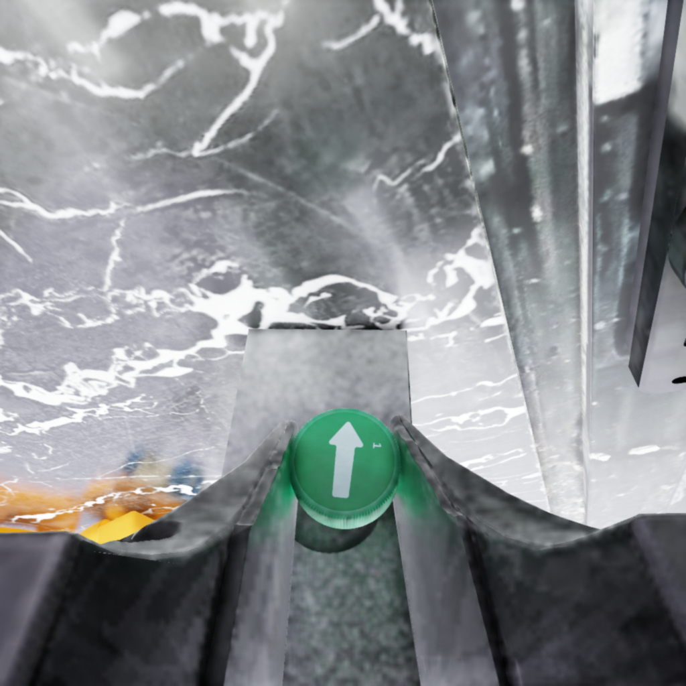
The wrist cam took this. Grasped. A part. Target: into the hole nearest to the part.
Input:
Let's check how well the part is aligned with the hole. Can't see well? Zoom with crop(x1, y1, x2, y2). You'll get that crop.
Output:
crop(220, 390, 460, 630)
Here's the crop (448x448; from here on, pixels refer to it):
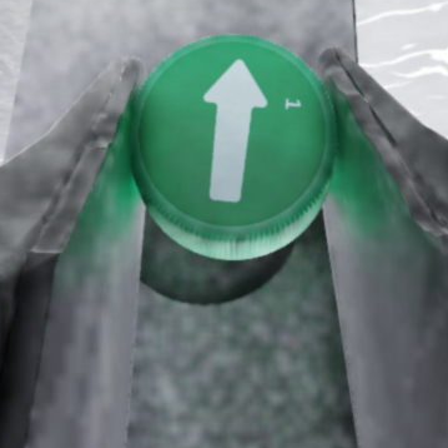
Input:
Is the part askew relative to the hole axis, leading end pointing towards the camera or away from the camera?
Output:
Away
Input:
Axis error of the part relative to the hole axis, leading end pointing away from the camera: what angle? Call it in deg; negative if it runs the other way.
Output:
5
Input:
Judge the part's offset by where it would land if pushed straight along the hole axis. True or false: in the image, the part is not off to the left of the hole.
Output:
True
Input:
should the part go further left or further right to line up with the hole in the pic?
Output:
further left
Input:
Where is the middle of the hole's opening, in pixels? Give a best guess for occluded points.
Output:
(206, 201)
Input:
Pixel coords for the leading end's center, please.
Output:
(233, 155)
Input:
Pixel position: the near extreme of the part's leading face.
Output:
(245, 259)
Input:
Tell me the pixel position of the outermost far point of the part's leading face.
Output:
(223, 61)
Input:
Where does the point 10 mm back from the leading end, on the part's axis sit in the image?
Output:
(232, 135)
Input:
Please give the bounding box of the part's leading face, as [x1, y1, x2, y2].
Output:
[134, 61, 332, 260]
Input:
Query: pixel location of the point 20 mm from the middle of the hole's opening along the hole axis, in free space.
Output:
(199, 157)
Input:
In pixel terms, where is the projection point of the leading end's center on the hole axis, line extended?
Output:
(199, 158)
